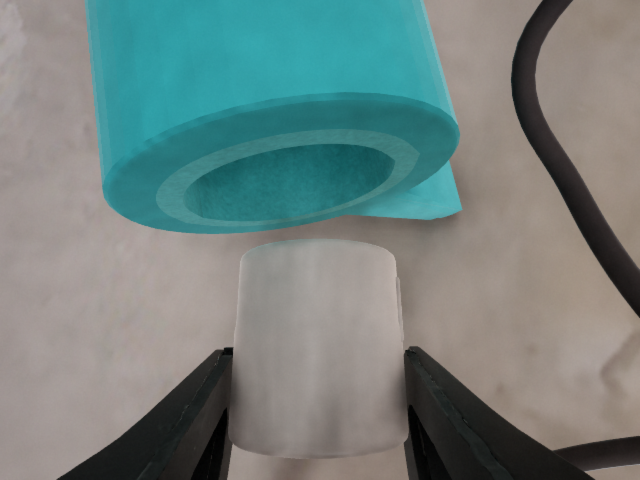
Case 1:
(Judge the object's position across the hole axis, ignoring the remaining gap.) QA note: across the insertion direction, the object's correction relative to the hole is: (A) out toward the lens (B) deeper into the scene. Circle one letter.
A
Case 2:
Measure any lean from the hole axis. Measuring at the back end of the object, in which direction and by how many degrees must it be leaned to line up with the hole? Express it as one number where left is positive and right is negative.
-11°
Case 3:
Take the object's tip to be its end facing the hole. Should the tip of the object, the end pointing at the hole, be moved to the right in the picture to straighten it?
No
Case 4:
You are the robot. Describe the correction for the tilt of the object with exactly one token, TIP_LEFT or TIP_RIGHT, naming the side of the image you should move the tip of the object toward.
TIP_LEFT
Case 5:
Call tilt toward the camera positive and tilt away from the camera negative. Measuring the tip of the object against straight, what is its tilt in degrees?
-8°
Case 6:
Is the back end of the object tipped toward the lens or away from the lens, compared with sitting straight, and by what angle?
Toward the lens, 8°
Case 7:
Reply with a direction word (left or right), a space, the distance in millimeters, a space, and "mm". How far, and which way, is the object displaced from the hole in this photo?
right 3.2 mm
